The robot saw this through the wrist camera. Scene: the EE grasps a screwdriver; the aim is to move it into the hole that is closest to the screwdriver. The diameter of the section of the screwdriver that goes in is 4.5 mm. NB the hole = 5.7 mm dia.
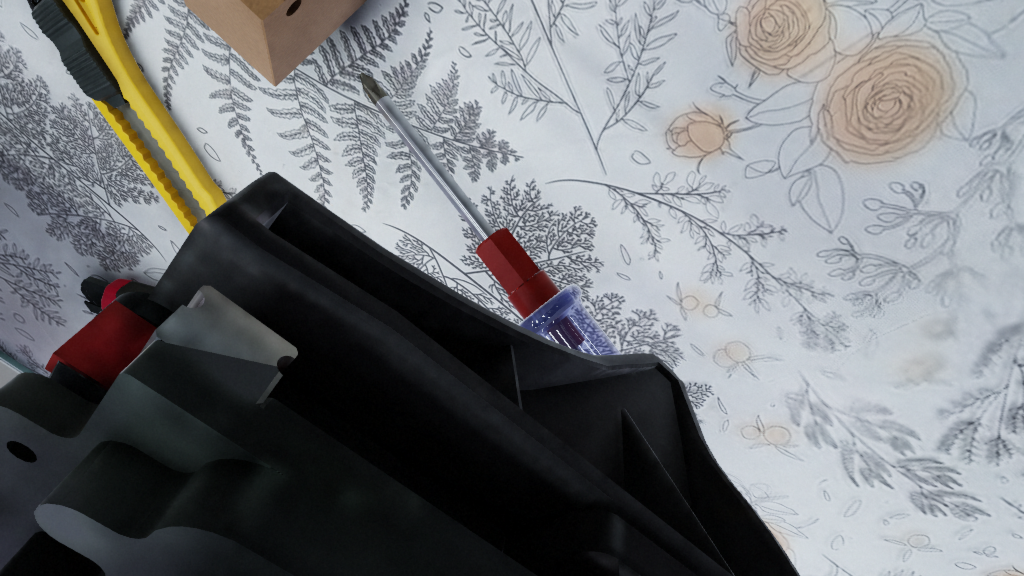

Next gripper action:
Tilt the screwdriver's rear end 8 degrees toward the top of the picture and 17 degrees further from the camera, pivoting on its leading end. Then push it straight in.
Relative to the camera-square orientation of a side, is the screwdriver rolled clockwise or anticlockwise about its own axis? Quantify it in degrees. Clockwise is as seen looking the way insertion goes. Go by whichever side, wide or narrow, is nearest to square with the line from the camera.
Hard to tell from this view: probably between 30 degrees clockwise and 1 degree clockwise. I'd look again from closer, or from another side.
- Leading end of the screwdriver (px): [360, 74]
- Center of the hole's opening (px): [293, 7]
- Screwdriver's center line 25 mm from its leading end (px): [416, 144]
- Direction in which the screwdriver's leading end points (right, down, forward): [-0.62, -0.79, 0.06]
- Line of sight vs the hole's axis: 72 degrees
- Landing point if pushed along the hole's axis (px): [293, 9]
